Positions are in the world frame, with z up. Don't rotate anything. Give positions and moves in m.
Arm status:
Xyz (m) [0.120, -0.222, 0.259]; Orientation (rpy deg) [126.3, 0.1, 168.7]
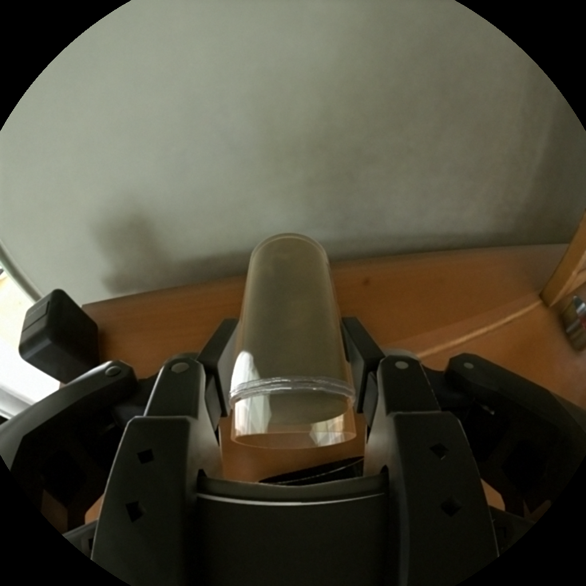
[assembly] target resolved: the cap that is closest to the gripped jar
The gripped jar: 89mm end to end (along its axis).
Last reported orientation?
[126.3, 0.1, 168.7]

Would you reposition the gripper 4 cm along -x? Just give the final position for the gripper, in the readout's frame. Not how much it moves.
[0.080, -0.222, 0.259]
